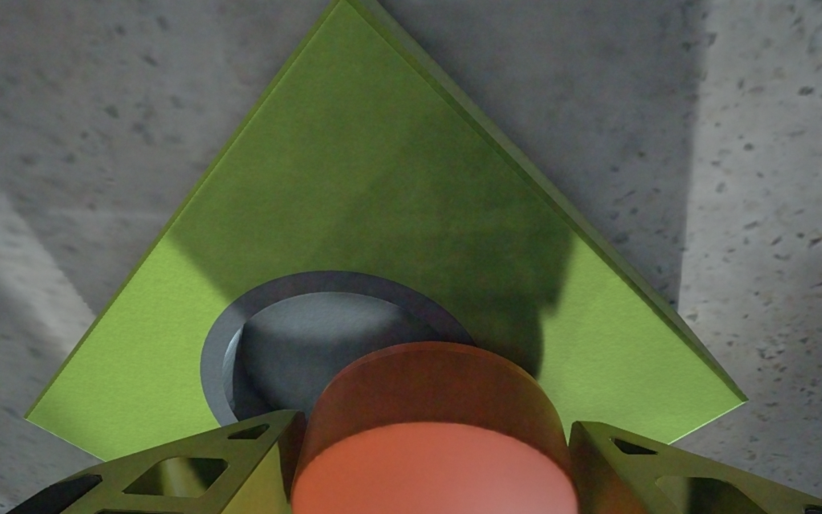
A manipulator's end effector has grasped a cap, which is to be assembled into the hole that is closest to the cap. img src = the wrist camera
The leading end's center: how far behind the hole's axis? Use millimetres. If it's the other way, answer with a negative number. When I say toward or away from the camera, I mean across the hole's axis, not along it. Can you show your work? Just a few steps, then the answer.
Leading end at (433, 434), hole at (344, 395)
Gap along the axis ≈ 4.8 mm
Pushed straight in, it lands at (433, 416)
Its miss has a component of 12.2 px away from the viewer
Scale that way ≈ 3.4 px/mm
Offset = 12.2 / 3.4 = 3.6 mm
Answer: 3.6
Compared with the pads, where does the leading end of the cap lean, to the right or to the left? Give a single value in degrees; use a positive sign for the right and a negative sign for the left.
-1
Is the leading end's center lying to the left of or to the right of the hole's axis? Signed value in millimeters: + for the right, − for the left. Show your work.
Leading end at (433, 434), hole at (344, 395)
Gap along the axis ≈ 4.8 mm
Pushed straight in, it lands at (433, 416)
Its miss has a component of 91.0 px to the right
Scale that way ≈ 4.64 px/mm
Offset = 91.0 / 4.64 = 19.6 mm
Answer: 19.6
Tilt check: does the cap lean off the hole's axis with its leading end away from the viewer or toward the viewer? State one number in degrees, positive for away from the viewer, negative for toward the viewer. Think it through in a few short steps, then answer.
If it were straight, the cap would be seen about 49° from end-on
It's seen about 50° from end-on
Its rear end leans 50 - 49 = 1° away from the viewer, so its leading end points toward the viewer
Answer: -1
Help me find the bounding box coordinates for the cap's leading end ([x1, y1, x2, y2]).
[315, 340, 556, 507]
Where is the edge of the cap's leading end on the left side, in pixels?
(314, 421)
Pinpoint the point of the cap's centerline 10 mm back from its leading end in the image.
(433, 478)
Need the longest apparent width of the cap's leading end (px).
241
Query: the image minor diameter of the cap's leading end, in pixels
166
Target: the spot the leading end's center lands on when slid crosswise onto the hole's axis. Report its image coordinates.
(340, 412)
